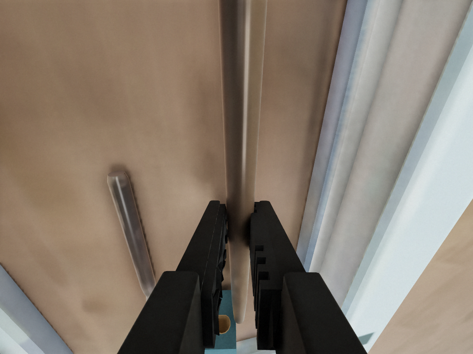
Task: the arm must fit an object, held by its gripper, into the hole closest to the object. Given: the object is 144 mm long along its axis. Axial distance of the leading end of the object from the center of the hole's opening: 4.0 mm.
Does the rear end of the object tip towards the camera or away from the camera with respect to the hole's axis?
Towards

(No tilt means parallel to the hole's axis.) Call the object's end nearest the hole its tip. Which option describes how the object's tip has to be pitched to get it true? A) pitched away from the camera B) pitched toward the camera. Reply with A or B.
B

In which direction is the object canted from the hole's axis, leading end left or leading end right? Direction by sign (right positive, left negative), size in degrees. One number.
1

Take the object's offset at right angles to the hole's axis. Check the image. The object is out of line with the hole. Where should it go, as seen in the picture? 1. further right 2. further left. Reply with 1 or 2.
2
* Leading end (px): (239, 318)
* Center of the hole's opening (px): (221, 323)
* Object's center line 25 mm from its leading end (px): (239, 295)
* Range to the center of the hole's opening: 13.5 cm
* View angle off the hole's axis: 26 deg
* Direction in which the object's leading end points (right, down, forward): [0.00, 0.85, 0.52]
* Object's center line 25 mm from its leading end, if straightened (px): (239, 290)
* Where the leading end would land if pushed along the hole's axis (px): (239, 322)
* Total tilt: 5 deg
